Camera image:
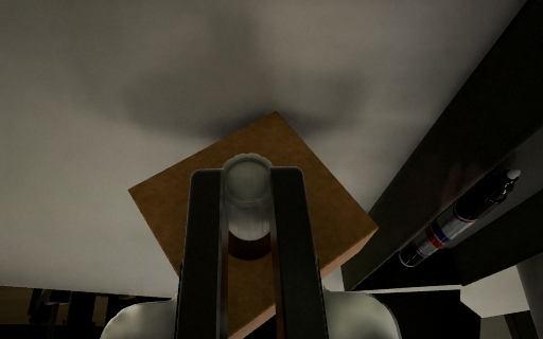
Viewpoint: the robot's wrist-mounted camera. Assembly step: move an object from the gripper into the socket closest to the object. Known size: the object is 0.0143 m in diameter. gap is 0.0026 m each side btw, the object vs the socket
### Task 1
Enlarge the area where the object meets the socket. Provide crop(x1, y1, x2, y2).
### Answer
crop(140, 120, 340, 320)
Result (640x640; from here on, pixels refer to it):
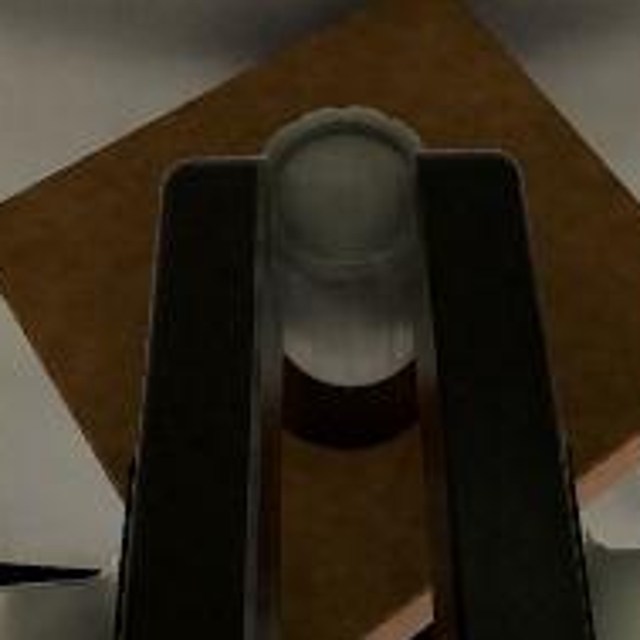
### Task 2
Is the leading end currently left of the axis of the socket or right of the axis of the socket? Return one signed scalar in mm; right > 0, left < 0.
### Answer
0
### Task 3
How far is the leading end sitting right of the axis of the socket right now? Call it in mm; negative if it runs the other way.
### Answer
0
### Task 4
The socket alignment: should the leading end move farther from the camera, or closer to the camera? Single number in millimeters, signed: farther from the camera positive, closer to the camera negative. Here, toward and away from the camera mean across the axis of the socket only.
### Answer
0
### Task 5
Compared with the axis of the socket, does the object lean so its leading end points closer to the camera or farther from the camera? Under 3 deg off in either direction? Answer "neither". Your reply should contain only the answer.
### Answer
farther
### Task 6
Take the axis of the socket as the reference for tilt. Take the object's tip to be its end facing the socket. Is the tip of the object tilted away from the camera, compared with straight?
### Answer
Yes
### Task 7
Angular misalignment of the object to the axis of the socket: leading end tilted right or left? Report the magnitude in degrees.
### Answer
right, 1 deg
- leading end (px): (351, 308)
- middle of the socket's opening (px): (347, 350)
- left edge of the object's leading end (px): (271, 310)
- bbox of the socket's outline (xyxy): [246, 259, 446, 449]
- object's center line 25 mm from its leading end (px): (346, 206)
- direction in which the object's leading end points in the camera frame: [-0.04, 0.40, 0.91]
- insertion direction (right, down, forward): [-0.05, 0.49, 0.87]
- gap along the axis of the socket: 10 mm
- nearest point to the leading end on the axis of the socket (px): (346, 310)
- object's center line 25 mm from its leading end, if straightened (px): (351, 173)
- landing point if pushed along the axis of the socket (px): (352, 349)
